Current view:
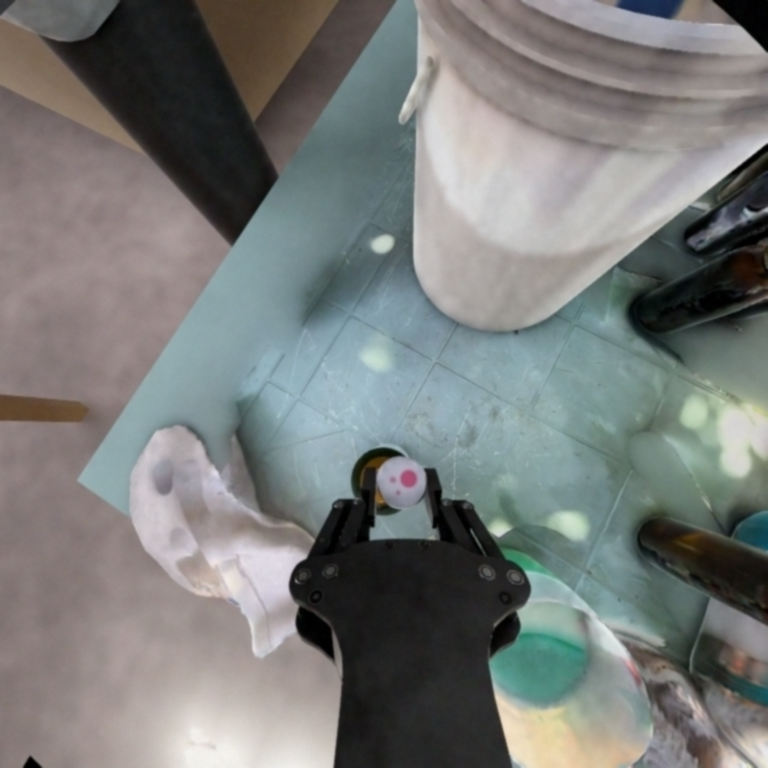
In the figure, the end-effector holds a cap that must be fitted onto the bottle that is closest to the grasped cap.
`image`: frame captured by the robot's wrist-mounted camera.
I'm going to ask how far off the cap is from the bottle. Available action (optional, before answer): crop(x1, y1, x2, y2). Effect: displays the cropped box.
crop(340, 400, 480, 540)
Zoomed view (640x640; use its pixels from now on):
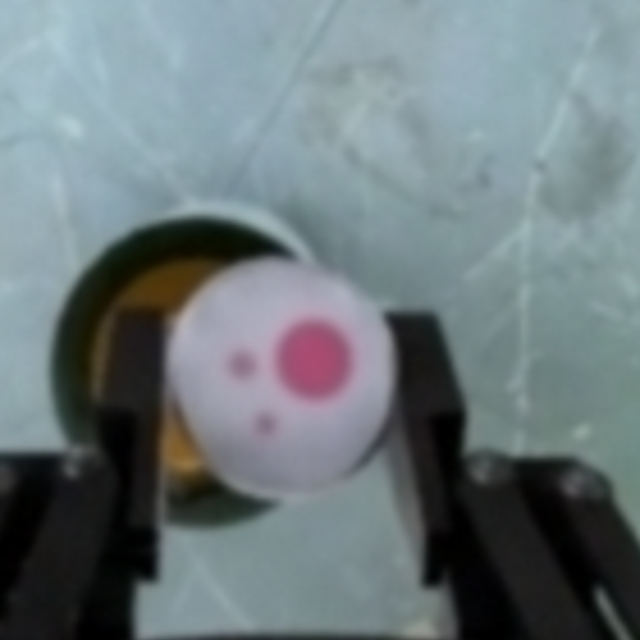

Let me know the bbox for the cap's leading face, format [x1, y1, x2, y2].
[167, 258, 380, 483]

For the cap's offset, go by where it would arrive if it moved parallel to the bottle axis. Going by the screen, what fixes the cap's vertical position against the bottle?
Bring it lower

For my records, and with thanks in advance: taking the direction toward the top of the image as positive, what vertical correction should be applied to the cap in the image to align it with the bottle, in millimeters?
-7 mm

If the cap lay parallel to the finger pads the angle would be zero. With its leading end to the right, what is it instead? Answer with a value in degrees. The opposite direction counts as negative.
0

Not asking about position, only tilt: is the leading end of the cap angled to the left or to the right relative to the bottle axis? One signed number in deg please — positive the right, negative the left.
-4

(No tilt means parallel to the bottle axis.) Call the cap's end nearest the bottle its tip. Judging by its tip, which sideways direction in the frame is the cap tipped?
Left

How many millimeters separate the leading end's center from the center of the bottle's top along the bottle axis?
Hard to tell when looking along the axis: roughly 0 to 13 mm. A look from the side would settle it.

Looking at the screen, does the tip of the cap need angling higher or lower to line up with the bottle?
Higher

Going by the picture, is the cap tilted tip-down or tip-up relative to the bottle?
tip-down

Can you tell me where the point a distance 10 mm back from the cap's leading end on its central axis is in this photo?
(279, 372)

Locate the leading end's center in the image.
(274, 368)

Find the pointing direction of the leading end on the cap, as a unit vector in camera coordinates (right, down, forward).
[-0.01, 0.27, 0.96]

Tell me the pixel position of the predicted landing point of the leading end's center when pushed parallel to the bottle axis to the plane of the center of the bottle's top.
(274, 363)

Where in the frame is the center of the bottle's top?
(183, 418)

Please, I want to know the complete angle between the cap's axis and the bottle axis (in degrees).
8 degrees
